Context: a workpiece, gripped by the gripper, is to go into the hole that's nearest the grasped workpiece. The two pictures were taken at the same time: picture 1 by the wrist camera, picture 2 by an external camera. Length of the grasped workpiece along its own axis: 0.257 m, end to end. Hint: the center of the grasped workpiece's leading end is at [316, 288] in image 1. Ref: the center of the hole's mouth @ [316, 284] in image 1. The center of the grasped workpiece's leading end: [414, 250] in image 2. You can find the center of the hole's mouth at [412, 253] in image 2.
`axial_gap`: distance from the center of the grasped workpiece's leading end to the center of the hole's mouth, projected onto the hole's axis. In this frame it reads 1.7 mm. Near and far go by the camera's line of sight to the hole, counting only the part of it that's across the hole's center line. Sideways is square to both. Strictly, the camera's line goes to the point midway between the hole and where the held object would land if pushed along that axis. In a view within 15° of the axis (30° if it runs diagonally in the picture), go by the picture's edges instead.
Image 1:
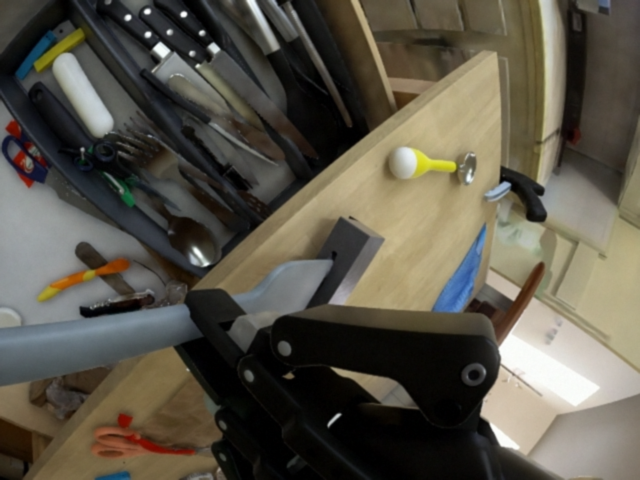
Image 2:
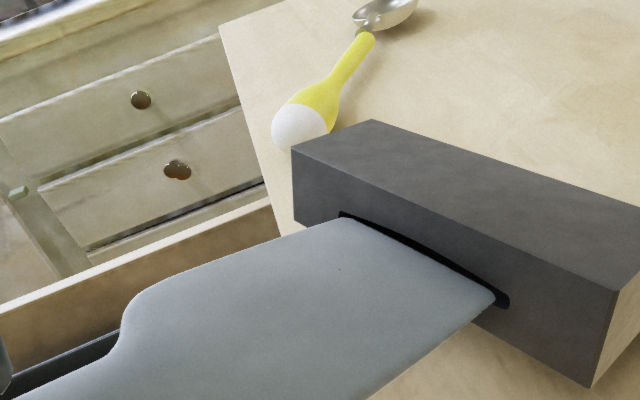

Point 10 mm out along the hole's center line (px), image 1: [309, 286]
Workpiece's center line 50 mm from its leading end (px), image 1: [278, 299]
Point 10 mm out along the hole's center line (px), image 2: [389, 267]
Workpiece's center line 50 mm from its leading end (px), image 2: [268, 326]
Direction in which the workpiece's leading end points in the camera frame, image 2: [0.75, -0.28, 0.61]
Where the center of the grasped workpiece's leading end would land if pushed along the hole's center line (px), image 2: [418, 248]
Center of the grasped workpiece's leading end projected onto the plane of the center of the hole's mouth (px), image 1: [317, 288]
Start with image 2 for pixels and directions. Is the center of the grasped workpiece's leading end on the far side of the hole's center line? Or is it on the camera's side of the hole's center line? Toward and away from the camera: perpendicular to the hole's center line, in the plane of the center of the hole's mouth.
Camera's side
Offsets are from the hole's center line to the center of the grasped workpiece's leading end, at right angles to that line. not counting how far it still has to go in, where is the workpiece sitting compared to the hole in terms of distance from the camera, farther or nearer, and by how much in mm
nearer, 3.1 mm
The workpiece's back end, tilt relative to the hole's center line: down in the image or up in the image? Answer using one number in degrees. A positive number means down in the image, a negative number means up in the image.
-2
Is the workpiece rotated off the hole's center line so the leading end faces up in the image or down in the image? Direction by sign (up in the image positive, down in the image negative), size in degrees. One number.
-2
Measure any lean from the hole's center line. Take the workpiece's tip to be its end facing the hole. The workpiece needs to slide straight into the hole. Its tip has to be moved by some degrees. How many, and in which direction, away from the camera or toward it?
2 degrees, toward the camera.
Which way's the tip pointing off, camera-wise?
Away from the camera.
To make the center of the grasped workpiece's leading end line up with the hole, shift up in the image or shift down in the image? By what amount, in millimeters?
Down, 0.6 mm
